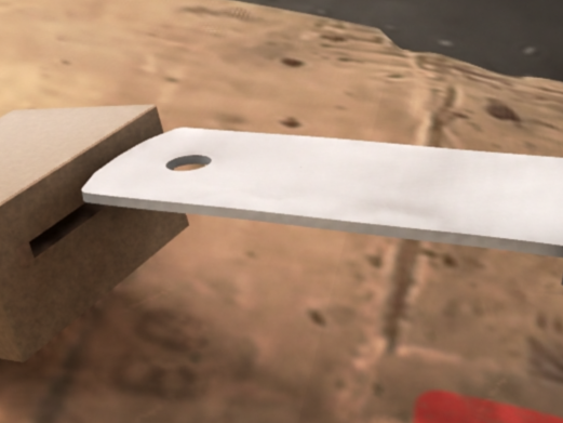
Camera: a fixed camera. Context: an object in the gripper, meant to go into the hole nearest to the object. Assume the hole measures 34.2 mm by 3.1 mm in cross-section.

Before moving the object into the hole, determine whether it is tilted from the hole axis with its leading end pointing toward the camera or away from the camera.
Toward

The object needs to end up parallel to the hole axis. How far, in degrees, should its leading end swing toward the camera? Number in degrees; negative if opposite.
-5.8

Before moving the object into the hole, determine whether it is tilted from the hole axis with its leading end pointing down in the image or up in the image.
Up

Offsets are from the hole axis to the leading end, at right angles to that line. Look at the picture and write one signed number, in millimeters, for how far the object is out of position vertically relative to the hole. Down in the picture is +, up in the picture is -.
-8.4 mm

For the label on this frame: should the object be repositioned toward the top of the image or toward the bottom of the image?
Bottom

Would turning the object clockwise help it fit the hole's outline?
No.

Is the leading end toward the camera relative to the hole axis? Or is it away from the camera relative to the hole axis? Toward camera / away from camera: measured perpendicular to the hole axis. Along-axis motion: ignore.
Away
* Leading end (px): [121, 159]
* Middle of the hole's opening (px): [94, 205]
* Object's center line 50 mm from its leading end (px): [378, 185]
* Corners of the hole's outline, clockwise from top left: [28, 242], [147, 159], [151, 173], [34, 258]
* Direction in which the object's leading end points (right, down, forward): [-0.87, -0.06, 0.49]
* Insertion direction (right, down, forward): [-0.82, 0.02, 0.58]
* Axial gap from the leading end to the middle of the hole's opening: 3.2 mm
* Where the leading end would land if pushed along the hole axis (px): [107, 159]
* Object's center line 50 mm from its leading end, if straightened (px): [365, 159]
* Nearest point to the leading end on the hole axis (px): [108, 205]
